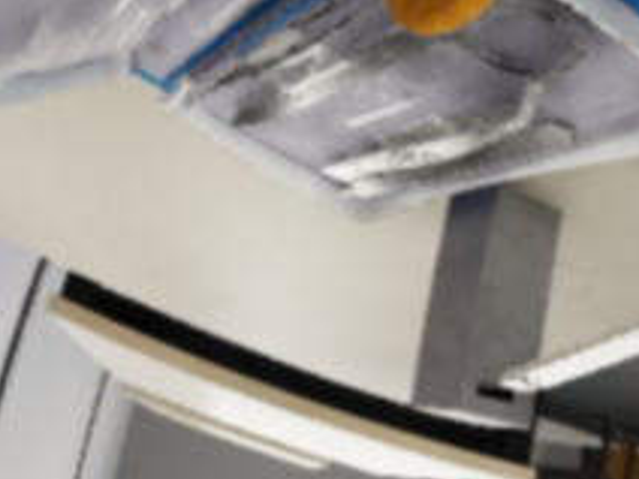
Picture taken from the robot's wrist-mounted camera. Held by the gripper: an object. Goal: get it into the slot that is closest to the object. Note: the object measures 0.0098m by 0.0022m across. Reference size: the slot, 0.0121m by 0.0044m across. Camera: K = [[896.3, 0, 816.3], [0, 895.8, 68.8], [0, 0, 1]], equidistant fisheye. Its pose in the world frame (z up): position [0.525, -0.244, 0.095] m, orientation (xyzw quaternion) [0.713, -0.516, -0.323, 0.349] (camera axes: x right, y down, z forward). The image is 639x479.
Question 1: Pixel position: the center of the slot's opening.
(495, 391)

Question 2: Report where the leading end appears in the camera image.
(513, 385)

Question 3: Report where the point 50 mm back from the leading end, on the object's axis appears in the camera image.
(609, 347)

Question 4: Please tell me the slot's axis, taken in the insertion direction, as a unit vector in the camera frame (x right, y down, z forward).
[-0.83, 0.24, 0.51]

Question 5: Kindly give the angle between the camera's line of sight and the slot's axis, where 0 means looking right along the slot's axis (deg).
36 degrees

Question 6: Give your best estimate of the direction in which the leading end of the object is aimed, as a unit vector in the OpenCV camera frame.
[-0.65, 0.43, 0.63]

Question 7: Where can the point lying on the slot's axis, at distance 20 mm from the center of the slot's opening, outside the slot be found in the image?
(542, 392)

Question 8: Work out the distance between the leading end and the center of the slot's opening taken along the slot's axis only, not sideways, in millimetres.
19 mm

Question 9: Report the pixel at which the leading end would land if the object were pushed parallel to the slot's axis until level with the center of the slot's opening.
(469, 384)

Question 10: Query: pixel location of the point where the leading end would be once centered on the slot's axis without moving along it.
(540, 392)

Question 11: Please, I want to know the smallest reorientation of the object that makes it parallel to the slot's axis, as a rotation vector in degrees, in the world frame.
[-3, -3, -16]

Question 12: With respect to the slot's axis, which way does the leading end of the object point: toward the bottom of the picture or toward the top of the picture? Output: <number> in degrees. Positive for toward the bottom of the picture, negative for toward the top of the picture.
+9

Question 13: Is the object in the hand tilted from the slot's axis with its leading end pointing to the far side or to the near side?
far side

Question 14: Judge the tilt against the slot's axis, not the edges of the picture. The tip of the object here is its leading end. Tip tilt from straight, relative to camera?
14° away from the camera.

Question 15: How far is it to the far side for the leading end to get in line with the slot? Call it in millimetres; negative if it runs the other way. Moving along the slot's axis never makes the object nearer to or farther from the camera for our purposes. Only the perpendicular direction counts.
+8

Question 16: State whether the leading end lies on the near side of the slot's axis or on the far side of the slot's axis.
near side

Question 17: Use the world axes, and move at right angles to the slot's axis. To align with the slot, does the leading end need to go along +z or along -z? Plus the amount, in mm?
-z, 1 mm

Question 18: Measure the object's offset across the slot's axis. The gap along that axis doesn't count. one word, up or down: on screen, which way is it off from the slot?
up

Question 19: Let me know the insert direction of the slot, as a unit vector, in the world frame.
[-0.75, 0.66, 0.00]

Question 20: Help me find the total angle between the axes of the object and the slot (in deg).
17 degrees
